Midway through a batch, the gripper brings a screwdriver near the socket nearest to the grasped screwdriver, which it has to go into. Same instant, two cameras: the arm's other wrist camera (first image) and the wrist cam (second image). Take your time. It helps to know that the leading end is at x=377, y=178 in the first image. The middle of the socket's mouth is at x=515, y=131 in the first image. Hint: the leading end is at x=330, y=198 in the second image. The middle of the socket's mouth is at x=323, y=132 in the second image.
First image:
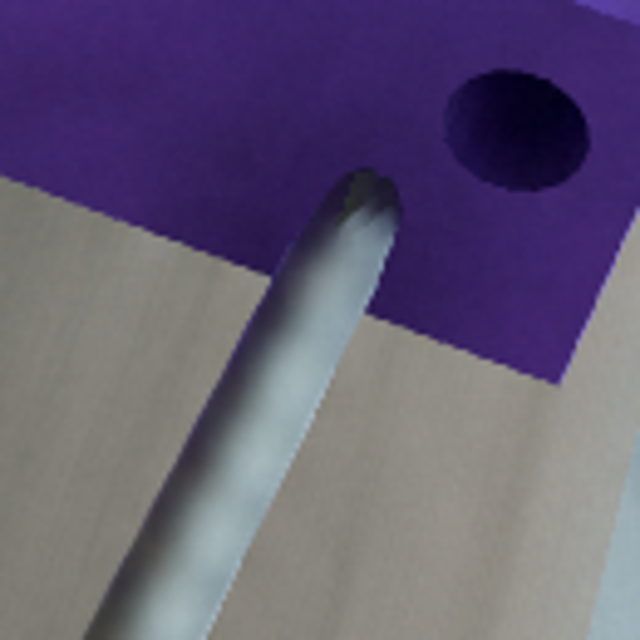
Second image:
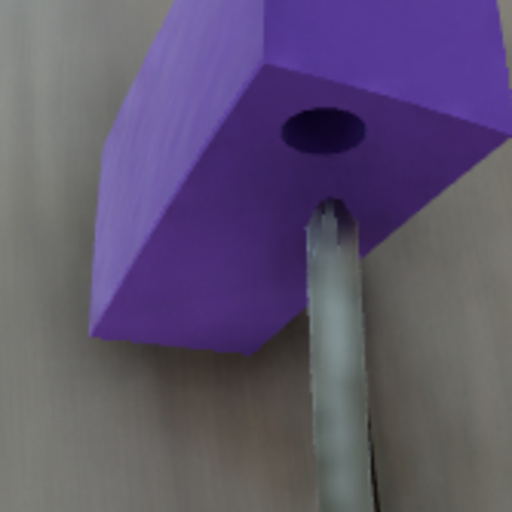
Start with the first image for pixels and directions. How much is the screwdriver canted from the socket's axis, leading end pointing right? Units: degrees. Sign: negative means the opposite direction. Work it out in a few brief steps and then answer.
Leading end at x=377, y=178
30 mm back along its center line: x=188, y=545
If it were straight, that would be at x=225, y=543
The difference has a component of 34.1 px left
At about 20.7 px/mm, that's 34.1 / 20.7 = 1.6 mm
Its tail end leans asin(1.6 / 30) = 3° that way, so its leading end points right
=> 3
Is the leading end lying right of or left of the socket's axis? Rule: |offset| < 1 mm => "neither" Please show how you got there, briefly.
Leading end at x=377, y=178, socket at x=515, y=131
Gap along the axis ≈ 3.4 mm
Pushed straight in, it lands at x=392, y=142
Its miss has a component of 110.7 px left
Scale that way ≈ 17.94 px/mm
Offset = 110.7 / 17.94 = 6.2 mm
=> left
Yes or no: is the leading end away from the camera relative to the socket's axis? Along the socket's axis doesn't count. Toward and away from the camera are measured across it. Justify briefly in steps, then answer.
The first image: leading end at x=377, y=178, socket at x=515, y=131
The second image: leading end at x=330, y=198, socket at x=323, y=132
Let g be the gap along the axis, d the offset away from the first image's camera, and s the offset to the right in the first image
s ≈ -6.2 mm
In the first image it looks 5.0 mm out along the axis: 0.61 g + 0.79 d + 0.03 s = 5.0
In the second image it looks 0.6 mm across the axis (right is positive): 0.89 d + 0.46 s = 0.6
Solving: g = 3.5 mm, d = 3.9 mm
=> yes
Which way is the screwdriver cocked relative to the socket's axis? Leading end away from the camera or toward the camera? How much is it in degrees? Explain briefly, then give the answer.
If it were straight, the screwdriver would be seen about 40° from end-on
It's seen about 42° from end-on
Its tail end leans 42 - 40 = 2° away from the camera, so its leading end points toward the camera
=> toward, 2 degrees
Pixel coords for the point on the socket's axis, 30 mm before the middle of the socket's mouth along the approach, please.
x=384, y=491
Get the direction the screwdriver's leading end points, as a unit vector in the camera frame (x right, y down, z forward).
[0.41, -0.61, 0.68]
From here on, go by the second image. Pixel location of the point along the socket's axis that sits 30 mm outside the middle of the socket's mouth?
x=331, y=426
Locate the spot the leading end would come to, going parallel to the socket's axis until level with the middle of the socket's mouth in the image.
x=329, y=170
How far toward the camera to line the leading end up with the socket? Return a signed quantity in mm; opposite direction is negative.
7.2
